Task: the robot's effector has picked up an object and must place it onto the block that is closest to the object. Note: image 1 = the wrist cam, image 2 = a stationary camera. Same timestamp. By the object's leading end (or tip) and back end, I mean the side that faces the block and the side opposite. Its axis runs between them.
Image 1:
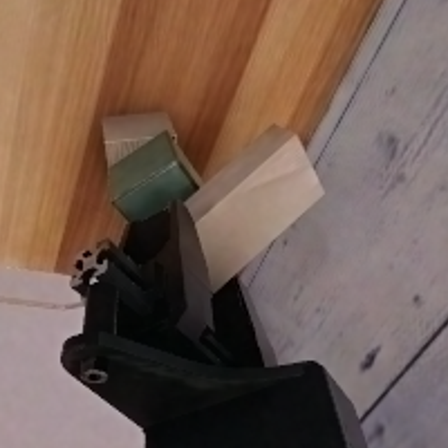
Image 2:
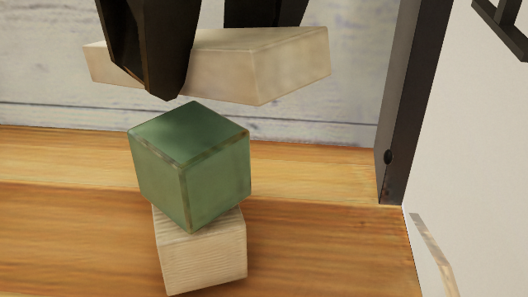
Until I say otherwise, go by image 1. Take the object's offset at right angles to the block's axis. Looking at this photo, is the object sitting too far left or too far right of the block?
It's sitting too far right.

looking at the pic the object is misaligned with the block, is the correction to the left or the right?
to the left

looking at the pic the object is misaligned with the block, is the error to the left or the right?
to the right

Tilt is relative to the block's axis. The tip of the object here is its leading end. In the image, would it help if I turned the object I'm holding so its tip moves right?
Yes

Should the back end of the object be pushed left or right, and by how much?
Left, 16°

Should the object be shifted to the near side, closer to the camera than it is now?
Yes

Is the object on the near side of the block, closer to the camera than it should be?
No
